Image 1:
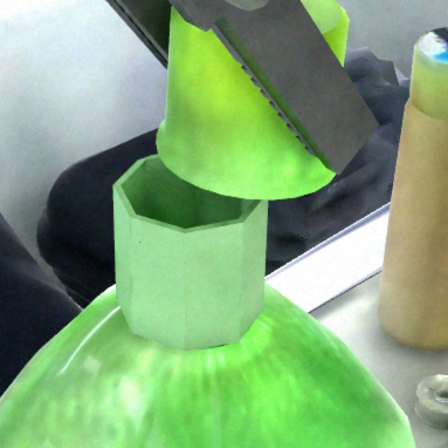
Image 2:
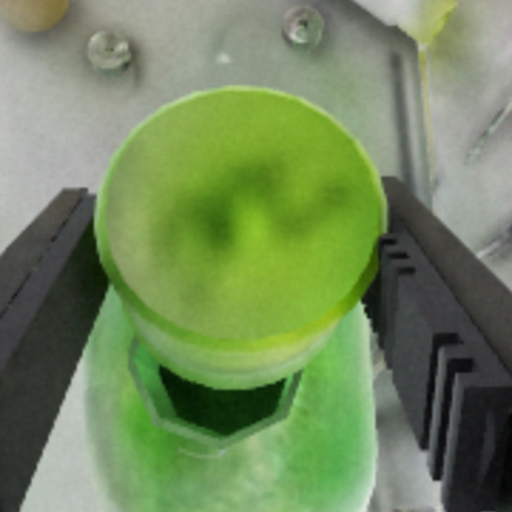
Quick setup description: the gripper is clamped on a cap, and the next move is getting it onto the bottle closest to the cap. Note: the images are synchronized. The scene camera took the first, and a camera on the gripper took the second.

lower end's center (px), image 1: (247, 154)
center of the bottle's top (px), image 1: (190, 187)
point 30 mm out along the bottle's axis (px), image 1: (191, 54)
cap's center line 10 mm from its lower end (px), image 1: (251, 109)
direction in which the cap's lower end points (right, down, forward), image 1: [-0.04, 0.84, 0.54]
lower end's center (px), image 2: (234, 276)
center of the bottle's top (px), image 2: (217, 354)
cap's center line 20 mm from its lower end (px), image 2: (230, 234)
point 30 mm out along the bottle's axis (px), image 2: (207, 331)
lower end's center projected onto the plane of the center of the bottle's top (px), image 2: (234, 282)
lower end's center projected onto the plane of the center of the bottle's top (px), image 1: (247, 173)
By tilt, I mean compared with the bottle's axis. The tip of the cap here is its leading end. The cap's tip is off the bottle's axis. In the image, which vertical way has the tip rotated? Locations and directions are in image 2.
Down
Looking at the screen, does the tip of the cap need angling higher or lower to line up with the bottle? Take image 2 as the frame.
Higher
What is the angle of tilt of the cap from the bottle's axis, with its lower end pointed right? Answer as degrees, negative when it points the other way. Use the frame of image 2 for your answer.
1
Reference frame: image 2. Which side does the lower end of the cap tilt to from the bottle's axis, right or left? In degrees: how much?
1° right
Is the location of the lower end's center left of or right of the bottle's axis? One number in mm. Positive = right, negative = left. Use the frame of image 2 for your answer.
2.8
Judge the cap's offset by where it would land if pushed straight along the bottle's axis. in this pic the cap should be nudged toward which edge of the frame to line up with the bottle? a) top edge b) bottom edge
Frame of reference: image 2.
b
